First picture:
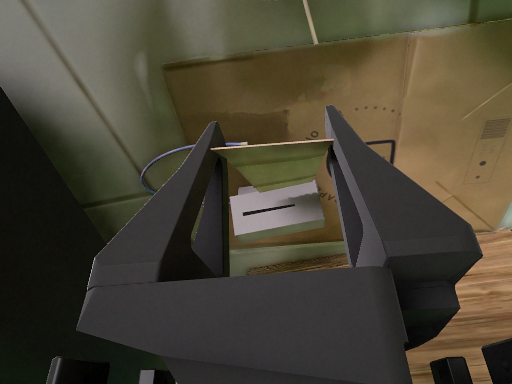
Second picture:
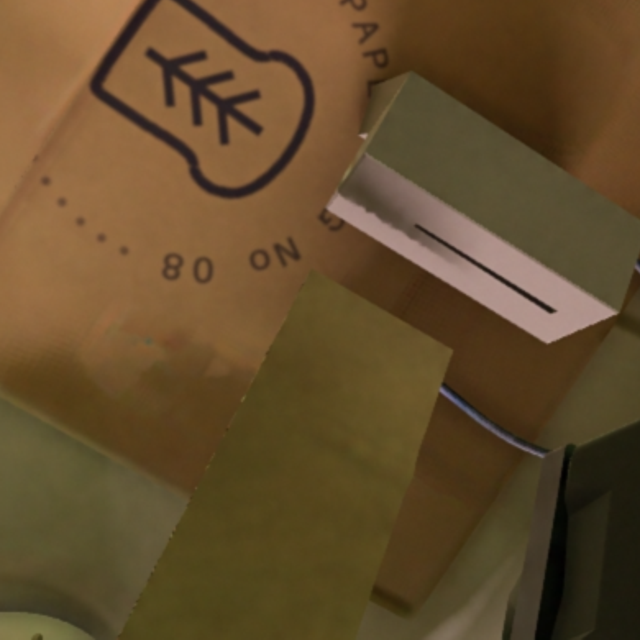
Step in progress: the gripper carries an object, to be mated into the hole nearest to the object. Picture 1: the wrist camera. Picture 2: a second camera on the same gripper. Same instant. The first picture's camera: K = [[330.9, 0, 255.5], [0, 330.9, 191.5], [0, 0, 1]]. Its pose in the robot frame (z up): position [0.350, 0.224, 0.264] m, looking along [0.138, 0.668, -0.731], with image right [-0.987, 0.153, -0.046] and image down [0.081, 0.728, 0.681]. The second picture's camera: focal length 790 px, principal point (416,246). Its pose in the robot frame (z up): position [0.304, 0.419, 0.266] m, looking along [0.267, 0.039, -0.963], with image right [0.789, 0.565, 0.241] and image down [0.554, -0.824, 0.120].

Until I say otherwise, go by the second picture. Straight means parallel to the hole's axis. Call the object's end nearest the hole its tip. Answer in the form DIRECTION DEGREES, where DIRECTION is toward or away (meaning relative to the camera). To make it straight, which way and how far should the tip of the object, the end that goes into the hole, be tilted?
toward 15

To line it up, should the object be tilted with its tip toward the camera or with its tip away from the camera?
Tilt it 15° with its tip toward the camera.

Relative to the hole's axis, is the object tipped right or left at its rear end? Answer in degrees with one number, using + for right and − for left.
4

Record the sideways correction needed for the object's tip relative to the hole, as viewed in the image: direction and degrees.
Right, 4°

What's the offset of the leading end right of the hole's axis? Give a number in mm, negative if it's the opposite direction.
-20.6

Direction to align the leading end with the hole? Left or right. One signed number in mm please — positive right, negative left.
20.6

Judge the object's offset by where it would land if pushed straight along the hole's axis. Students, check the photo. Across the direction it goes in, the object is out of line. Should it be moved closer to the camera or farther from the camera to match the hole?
Closer

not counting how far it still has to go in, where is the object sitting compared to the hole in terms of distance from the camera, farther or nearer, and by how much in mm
farther, 4.0 mm
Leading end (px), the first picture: (286,187)
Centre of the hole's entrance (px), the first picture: (268,209)
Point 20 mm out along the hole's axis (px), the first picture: (265,202)
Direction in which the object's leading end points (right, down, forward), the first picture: [0.12, 0.09, 0.99]
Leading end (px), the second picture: (383,310)
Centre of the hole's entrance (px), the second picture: (485,270)
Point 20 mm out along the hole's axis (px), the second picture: (458,330)
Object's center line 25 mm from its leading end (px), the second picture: (352,383)
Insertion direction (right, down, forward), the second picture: [0.40, -0.79, 0.46]
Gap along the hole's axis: 22.5 mm
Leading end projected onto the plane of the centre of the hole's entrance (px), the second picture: (416,244)
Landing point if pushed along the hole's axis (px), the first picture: (287,196)

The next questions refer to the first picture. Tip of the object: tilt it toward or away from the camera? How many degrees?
Toward, 15°
